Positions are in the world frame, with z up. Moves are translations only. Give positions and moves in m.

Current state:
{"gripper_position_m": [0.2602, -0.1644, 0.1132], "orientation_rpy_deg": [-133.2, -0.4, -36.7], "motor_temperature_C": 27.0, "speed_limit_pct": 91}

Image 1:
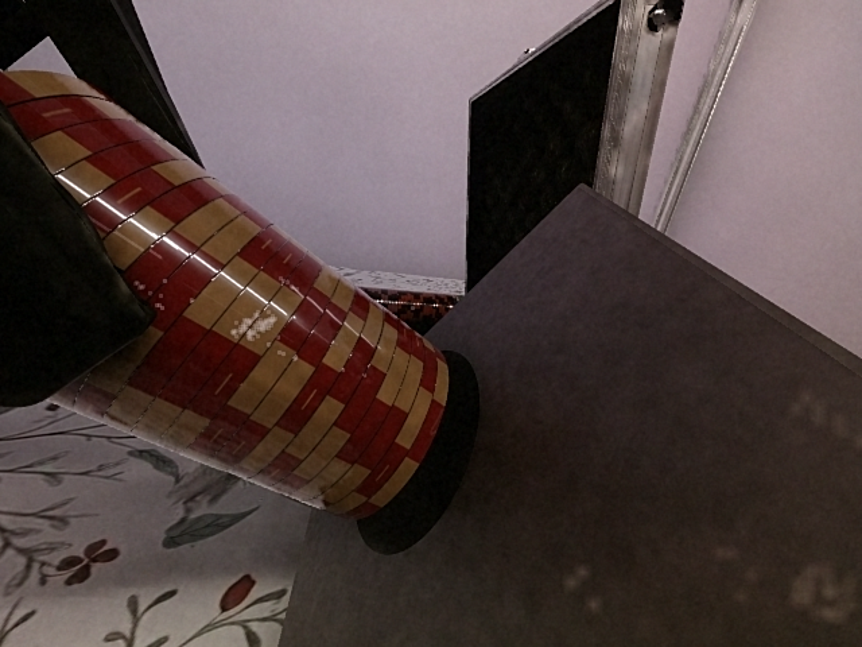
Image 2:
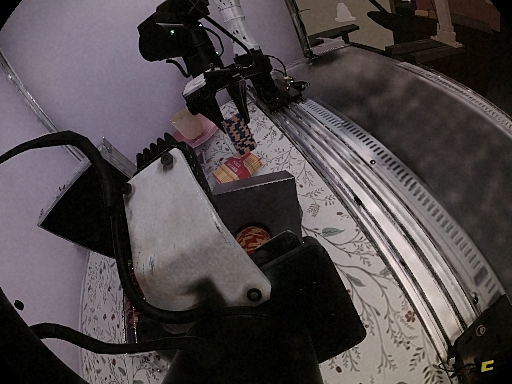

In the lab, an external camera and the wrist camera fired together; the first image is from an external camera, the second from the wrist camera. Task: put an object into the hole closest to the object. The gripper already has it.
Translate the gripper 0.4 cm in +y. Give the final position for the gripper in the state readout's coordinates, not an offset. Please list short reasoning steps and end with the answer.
Now at [0.2602, -0.1644, 0.1132]
Move by [0.0000, 0.0040, 0.0000]
x: 0.2602 + 0.0000 = 0.2602
y: -0.1644 + 0.0040 = -0.1604
z: 0.1132 + 0.0000 = 0.1132
So: [0.2602, -0.1604, 0.1132]
